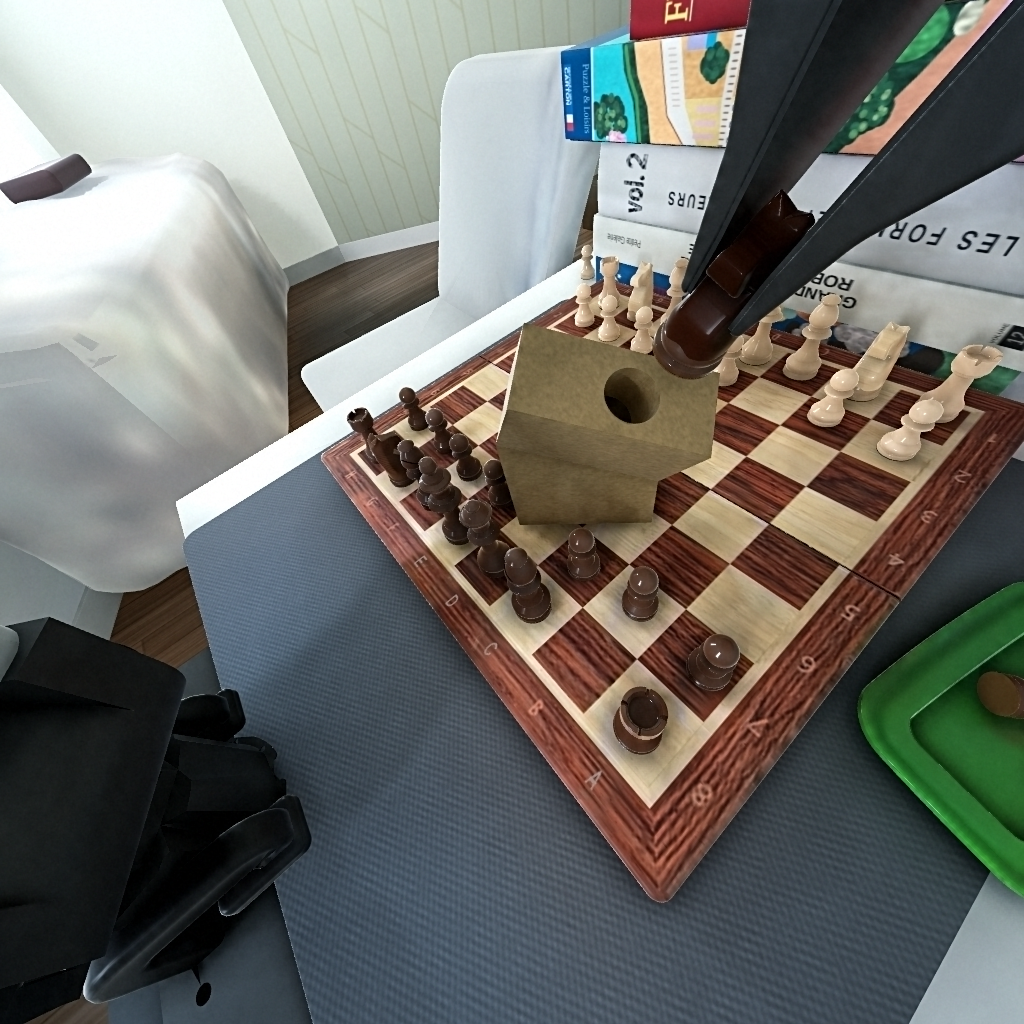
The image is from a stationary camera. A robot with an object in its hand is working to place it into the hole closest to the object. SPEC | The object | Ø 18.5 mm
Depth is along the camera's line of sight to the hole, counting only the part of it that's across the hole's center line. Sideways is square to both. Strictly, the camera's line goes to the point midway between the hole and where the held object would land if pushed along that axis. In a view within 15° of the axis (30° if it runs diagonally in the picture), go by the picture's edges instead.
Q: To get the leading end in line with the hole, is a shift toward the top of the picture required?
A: yes
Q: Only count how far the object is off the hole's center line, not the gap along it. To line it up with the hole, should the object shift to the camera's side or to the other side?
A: the camera's side
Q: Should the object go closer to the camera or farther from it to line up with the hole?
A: Closer
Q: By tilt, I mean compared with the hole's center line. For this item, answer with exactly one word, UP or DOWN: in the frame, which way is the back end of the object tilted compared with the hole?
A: UP
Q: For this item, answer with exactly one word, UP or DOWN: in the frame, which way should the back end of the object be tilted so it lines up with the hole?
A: DOWN
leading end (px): (685, 349)
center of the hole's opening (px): (632, 395)
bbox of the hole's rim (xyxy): [604, 367, 660, 423]
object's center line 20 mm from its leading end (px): (728, 289)
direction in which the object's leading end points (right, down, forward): [-0.05, 0.27, 0.96]
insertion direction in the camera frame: [-0.14, 0.14, 0.98]
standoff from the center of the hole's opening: 28.4 mm
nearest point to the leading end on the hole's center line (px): (678, 349)
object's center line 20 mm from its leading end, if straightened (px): (737, 300)
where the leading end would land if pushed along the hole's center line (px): (638, 395)
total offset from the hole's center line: 2.2 mm
